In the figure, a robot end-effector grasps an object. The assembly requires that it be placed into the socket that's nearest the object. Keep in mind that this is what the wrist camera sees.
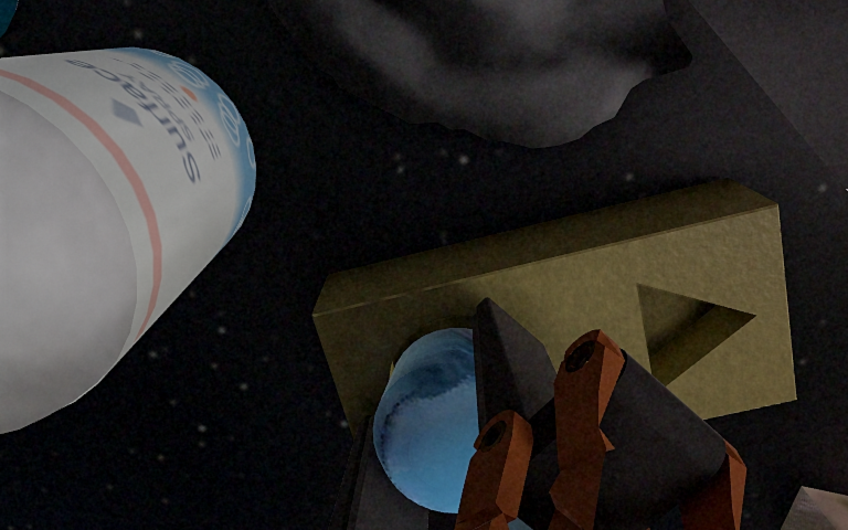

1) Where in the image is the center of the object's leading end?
(460, 395)
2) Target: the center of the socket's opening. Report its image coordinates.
(461, 381)
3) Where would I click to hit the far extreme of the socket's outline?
(466, 443)
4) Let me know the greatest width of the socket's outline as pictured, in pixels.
143 px
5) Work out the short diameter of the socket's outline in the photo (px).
127 px
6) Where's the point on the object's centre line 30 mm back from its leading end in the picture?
(449, 449)
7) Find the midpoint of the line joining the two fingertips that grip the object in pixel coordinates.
(449, 388)
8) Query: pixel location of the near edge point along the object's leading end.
(455, 327)
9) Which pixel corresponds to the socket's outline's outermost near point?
(455, 315)
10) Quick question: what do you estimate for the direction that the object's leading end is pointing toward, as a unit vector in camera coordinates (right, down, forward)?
[0.13, -0.24, 0.96]
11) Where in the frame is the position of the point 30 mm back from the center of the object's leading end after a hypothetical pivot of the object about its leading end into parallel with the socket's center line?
(465, 460)
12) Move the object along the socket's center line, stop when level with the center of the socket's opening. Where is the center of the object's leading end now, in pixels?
(458, 381)
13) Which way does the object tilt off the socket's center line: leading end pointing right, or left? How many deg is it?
right, 7°
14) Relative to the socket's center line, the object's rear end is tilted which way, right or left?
left
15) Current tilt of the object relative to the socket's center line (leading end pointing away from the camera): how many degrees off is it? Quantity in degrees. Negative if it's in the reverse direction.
6
